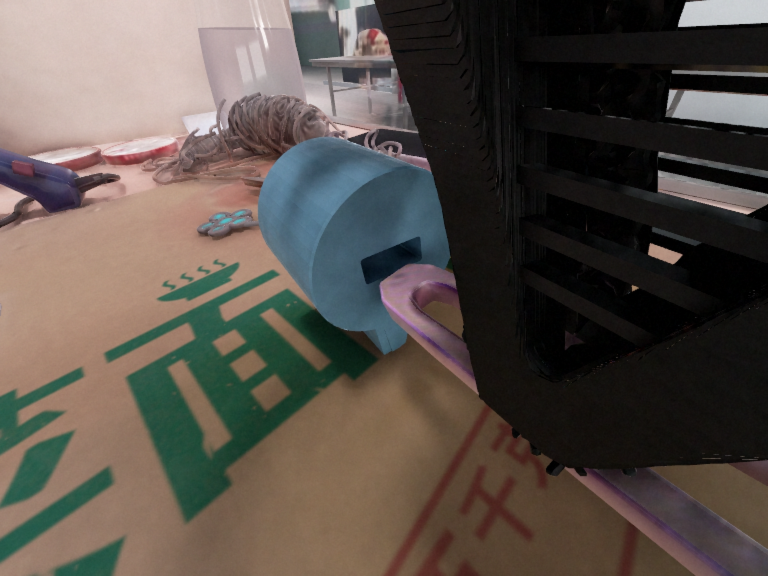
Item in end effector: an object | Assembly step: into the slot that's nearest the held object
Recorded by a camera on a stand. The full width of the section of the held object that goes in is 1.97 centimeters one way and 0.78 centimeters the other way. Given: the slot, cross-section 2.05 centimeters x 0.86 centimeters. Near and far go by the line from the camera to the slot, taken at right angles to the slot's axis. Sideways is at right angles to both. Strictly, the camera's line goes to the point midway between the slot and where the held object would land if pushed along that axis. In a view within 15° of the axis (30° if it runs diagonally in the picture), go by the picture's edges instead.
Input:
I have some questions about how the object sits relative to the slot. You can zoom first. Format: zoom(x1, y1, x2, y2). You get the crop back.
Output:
zoom(310, 220, 500, 410)
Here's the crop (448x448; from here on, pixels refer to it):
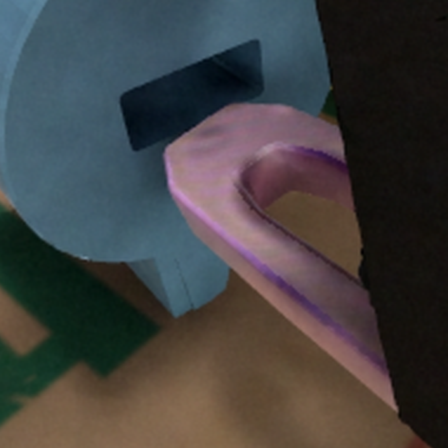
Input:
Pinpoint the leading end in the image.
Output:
(205, 146)
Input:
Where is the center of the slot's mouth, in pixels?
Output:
(197, 94)
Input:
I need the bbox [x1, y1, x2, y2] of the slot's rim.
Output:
[119, 40, 263, 148]
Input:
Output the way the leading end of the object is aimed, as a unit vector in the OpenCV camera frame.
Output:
[-0.59, -0.40, 0.70]
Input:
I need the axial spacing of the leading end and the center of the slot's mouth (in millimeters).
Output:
4 mm
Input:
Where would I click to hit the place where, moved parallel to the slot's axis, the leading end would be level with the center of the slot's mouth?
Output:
(186, 131)
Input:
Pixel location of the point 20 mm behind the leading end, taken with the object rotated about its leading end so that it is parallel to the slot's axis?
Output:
(328, 246)
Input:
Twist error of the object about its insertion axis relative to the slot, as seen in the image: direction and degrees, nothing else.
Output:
counterclockwise 11°
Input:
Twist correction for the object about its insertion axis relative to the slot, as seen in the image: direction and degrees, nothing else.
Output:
clockwise 11°
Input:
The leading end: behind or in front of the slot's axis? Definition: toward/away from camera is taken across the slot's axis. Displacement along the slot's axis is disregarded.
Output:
behind
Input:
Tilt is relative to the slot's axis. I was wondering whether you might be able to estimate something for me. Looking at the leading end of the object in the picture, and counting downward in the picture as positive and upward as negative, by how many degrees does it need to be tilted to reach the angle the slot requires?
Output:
-5°
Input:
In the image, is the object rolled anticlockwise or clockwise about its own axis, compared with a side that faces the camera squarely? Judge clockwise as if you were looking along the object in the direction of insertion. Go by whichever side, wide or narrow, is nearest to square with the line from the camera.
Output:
clockwise
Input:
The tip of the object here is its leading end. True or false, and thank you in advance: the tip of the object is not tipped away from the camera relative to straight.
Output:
False
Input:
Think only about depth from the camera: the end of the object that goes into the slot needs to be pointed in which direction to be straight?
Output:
Toward the camera
